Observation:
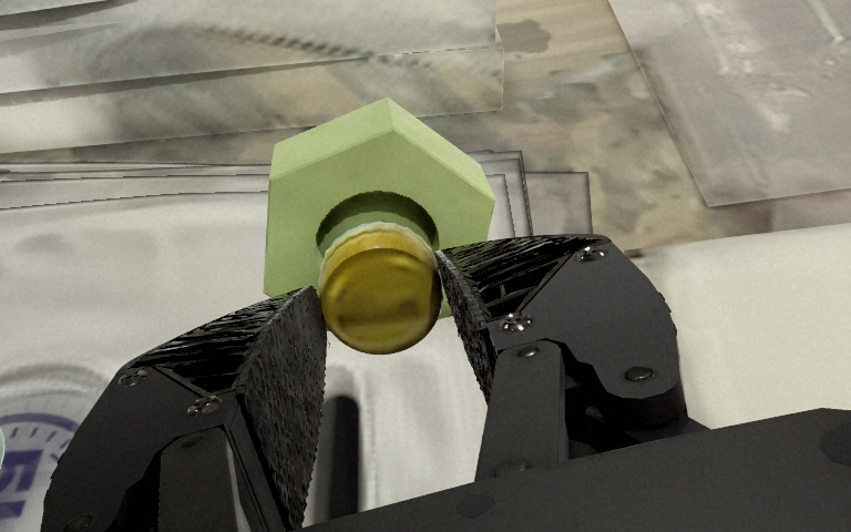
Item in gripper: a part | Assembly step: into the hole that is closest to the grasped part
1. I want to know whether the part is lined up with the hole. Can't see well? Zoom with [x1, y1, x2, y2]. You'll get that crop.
[240, 120, 490, 370]
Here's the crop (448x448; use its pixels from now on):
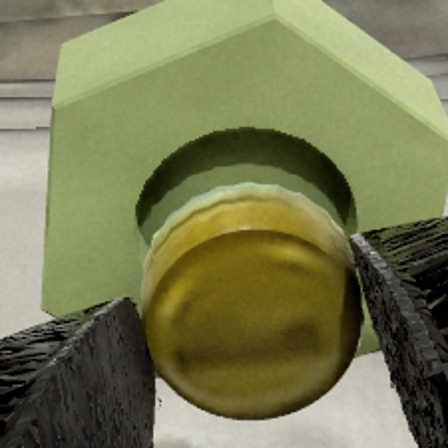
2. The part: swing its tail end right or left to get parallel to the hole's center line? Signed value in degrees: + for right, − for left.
0
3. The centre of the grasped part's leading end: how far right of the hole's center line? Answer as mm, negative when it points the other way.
-0.4
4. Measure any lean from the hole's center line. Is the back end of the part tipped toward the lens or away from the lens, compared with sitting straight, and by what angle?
Toward the lens, 6°
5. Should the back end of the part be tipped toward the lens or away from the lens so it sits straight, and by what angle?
Away from the lens, 6°
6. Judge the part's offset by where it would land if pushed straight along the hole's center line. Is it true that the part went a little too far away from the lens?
No
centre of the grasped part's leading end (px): (249, 282)
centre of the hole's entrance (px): (246, 229)
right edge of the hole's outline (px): (357, 216)
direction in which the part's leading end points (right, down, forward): [-0.10, -0.41, 0.91]
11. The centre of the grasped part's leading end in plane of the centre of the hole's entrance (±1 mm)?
no
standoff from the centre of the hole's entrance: 17.3 mm
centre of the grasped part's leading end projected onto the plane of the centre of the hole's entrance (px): (242, 220)
